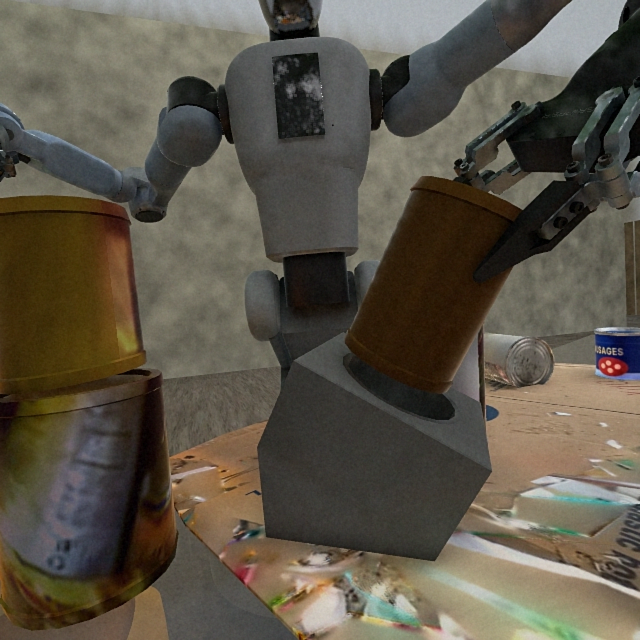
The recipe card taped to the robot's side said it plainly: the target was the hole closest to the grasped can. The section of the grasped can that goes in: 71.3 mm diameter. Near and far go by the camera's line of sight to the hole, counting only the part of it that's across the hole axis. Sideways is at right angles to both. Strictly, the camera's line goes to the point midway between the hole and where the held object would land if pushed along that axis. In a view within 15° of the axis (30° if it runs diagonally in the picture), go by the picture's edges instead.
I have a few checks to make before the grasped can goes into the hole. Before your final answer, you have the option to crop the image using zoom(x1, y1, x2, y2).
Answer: zoom(250, 170, 560, 480)
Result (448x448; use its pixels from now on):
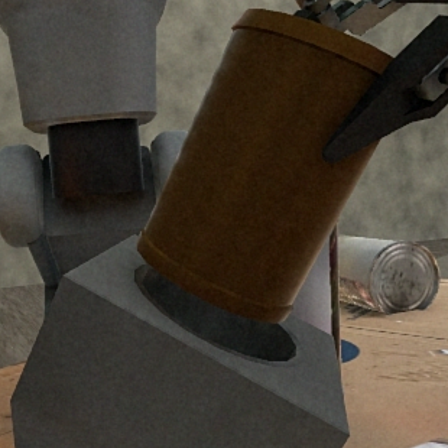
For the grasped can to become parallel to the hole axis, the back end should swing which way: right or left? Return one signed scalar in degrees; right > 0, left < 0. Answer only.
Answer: 0
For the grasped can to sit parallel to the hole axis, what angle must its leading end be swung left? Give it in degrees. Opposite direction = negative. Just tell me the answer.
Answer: 0
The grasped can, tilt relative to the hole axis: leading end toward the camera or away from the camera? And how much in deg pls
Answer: 1° toward
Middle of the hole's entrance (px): [217, 309]
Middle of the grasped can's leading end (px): [209, 279]
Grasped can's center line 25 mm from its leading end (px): [234, 229]
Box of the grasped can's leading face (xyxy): [135, 241, 284, 324]
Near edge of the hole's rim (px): [205, 338]
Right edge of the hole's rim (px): [297, 351]
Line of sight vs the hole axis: 71°
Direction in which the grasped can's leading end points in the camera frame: [-0.38, 0.89, 0.24]
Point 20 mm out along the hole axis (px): [238, 270]
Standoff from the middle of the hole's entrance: 10.6 mm
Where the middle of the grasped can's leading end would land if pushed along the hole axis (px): [198, 299]
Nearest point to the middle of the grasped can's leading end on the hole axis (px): [228, 289]
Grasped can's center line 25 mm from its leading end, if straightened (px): [234, 229]
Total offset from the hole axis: 9.3 mm
